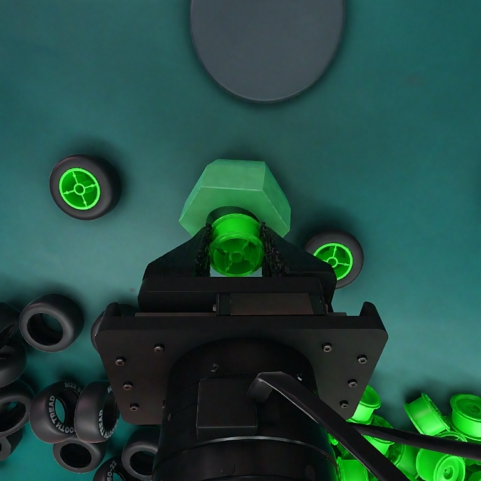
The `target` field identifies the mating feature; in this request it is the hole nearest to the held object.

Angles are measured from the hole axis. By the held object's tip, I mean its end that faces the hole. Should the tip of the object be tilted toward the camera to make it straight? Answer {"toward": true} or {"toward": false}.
{"toward": true}
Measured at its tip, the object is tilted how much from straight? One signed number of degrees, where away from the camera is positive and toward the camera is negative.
+12.4°
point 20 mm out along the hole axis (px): (228, 250)
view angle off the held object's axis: 35.8°
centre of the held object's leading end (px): (235, 235)
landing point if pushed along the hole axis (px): (237, 227)
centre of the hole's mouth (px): (233, 226)
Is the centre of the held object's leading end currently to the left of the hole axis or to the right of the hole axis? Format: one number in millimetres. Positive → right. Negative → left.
2.6
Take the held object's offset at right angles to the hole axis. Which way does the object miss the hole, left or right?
right
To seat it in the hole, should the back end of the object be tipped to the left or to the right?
left
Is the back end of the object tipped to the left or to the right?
right
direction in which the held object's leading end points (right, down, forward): [-0.04, -0.60, 0.80]
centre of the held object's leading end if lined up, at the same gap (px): (231, 234)
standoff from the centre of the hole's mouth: 7.3 mm
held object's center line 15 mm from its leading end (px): (236, 249)
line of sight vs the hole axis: 46.1°
